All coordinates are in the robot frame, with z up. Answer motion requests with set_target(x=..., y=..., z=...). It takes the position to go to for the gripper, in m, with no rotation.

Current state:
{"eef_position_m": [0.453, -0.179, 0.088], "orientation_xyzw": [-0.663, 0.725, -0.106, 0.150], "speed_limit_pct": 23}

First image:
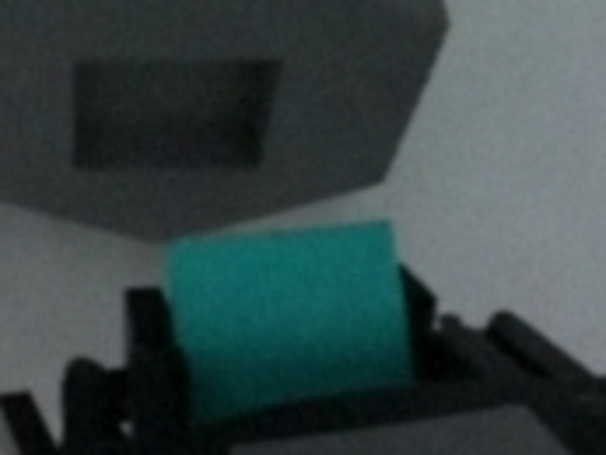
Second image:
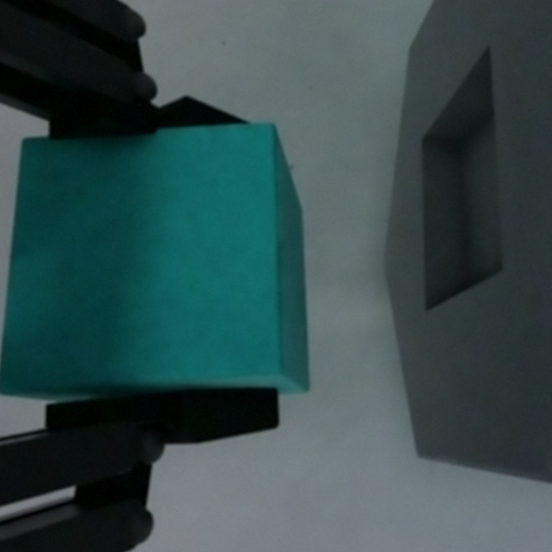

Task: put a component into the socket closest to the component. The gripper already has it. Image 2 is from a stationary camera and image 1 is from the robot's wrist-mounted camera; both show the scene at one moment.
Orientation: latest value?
[-0.663, 0.725, -0.106, 0.150]
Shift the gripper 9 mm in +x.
set_target(x=0.462, y=-0.179, z=0.088)
